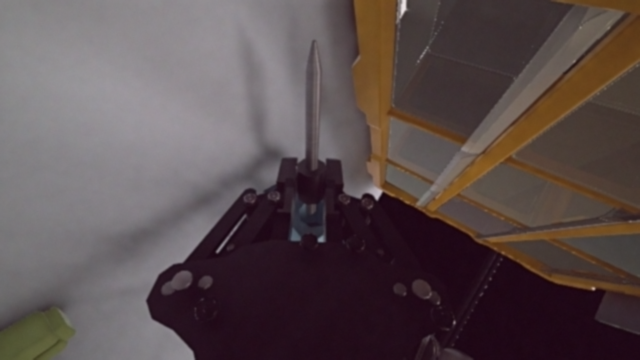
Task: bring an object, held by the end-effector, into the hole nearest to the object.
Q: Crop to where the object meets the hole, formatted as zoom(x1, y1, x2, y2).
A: zoom(240, 130, 380, 270)
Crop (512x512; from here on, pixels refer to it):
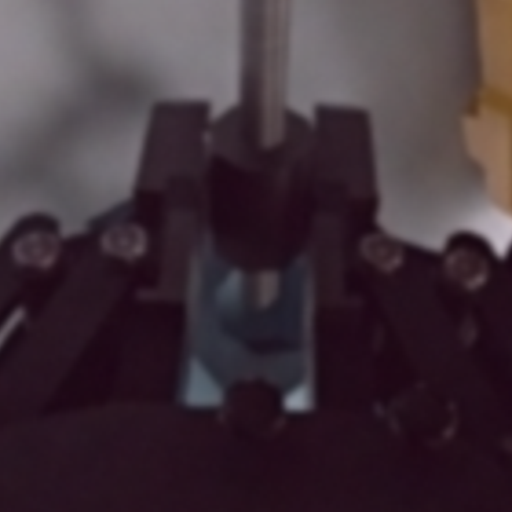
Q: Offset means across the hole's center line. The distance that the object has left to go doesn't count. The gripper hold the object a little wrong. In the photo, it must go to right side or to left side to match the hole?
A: Right side
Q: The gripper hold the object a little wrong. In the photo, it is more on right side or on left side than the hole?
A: Left side
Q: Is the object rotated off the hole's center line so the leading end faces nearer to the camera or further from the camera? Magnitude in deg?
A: 7 degrees nearer
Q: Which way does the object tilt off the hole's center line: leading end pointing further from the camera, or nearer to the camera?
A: nearer
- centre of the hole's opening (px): [272, 304]
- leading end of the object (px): [257, 302]
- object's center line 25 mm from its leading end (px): [260, 188]
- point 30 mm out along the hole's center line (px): [276, 185]
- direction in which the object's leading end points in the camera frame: [-0.04, 0.73, 0.68]
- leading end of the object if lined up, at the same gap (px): [272, 300]
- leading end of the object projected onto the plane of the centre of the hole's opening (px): [257, 306]
